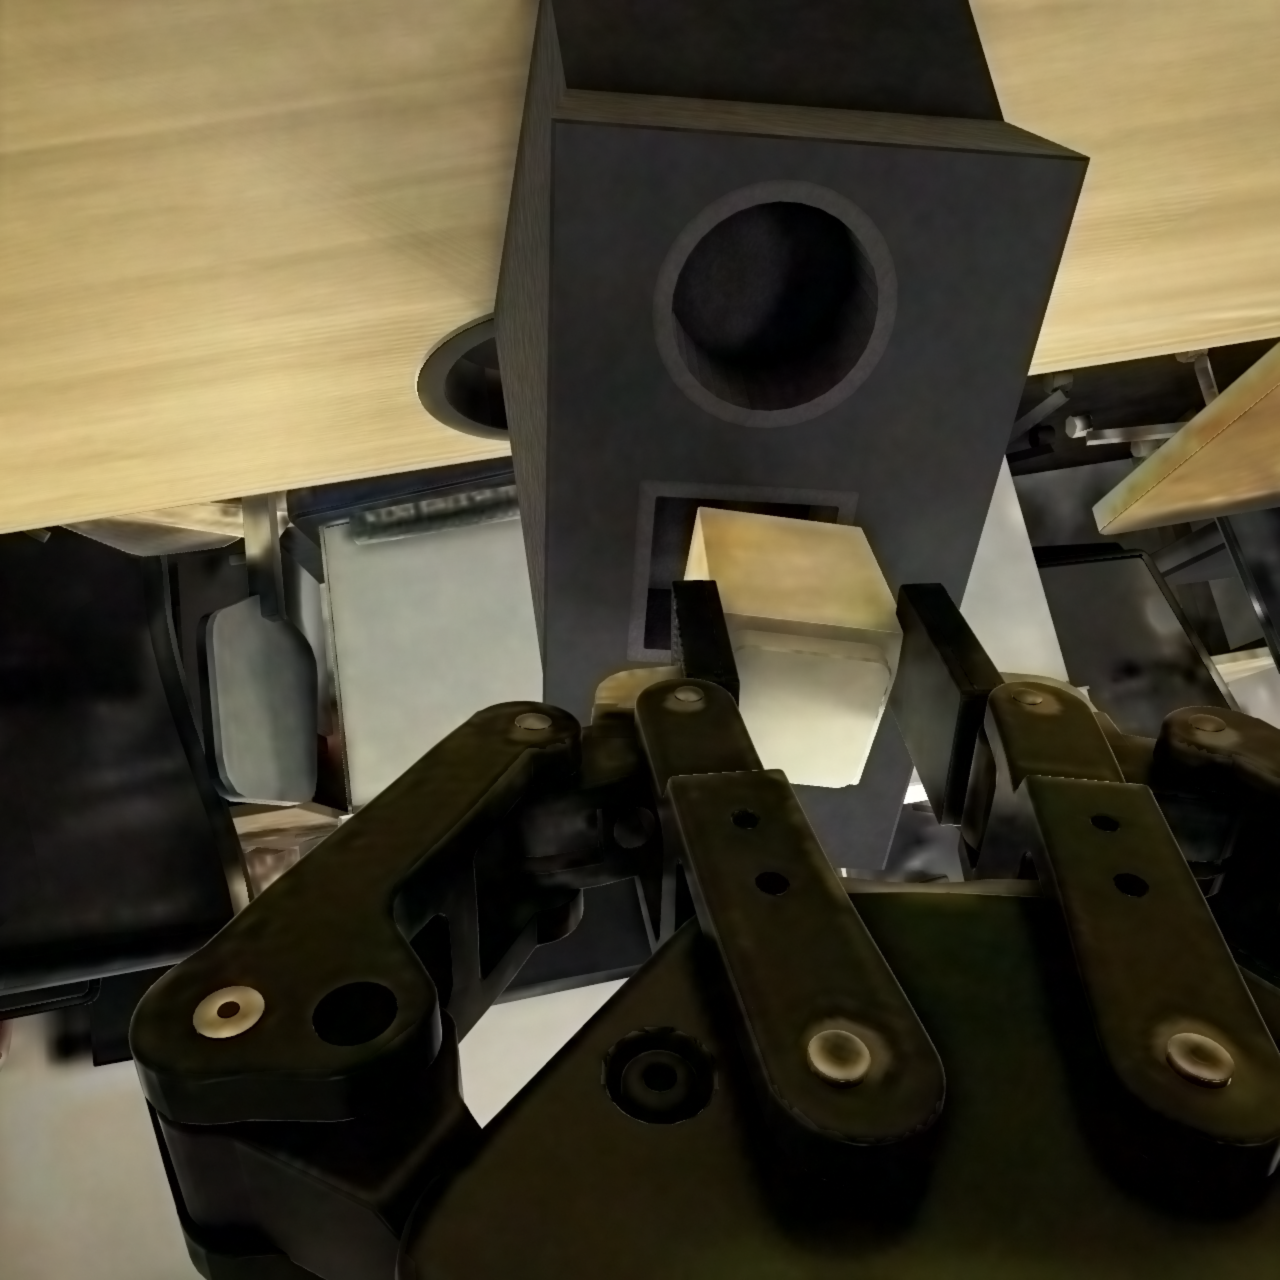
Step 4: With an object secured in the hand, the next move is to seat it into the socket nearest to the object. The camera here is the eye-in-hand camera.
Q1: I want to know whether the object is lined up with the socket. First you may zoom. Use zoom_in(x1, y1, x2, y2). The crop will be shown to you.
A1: zoom_in(570, 330, 1020, 780)
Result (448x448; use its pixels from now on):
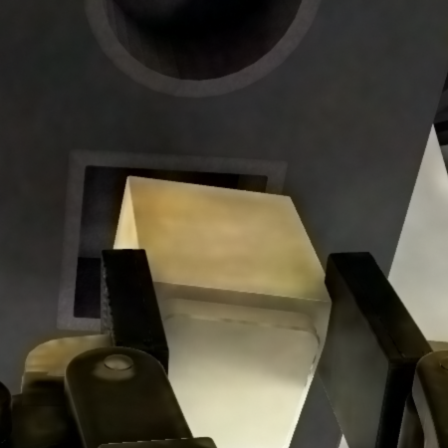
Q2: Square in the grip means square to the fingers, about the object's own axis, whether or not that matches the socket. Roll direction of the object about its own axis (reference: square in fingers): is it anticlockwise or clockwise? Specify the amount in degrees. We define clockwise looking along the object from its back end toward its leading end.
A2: 8 degrees clockwise
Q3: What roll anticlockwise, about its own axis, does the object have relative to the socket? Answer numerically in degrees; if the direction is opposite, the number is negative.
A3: -5
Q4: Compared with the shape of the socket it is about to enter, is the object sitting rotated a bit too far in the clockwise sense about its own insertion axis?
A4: Yes
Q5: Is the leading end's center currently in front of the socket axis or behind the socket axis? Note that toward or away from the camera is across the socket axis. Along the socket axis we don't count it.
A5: In front
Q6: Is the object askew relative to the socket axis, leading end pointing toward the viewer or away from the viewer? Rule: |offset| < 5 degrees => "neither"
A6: neither
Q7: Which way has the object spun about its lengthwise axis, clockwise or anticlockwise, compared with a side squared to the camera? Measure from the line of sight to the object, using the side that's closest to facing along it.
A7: Clockwise
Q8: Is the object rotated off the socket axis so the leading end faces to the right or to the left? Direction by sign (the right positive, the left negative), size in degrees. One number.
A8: -1
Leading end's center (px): (191, 257)
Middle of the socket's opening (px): (166, 249)
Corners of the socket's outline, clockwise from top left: (85, 165), (268, 175), (238, 325), (72, 317)
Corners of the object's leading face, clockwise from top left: (127, 174), (290, 195), (250, 331), (100, 314)
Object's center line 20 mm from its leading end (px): (205, 312)
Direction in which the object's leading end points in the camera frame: [-0.02, -0.54, 0.84]
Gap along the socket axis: 10 mm
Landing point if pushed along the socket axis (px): (186, 232)
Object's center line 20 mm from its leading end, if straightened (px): (203, 314)
